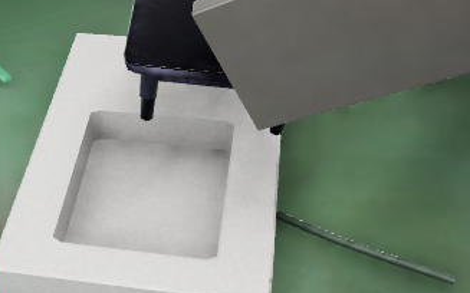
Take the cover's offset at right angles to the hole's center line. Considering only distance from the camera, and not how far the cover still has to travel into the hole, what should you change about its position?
Move it closer to the camera
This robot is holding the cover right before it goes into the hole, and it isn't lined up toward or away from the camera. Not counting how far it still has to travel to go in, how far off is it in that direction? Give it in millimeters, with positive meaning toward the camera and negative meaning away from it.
-12.7 mm
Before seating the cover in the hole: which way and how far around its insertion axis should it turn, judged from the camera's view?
clockwise 3°
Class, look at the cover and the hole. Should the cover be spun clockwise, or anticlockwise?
clockwise
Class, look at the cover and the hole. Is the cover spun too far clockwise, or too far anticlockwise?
anticlockwise
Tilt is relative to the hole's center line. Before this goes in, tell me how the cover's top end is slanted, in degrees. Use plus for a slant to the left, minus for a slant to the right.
-4°
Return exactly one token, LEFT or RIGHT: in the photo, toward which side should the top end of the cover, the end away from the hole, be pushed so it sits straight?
LEFT
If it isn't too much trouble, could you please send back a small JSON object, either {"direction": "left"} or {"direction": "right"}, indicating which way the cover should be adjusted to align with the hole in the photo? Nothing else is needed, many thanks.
{"direction": "left"}
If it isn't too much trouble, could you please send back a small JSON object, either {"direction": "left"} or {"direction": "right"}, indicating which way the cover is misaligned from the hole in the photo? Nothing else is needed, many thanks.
{"direction": "right"}
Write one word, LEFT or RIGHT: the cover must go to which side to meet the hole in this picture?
LEFT
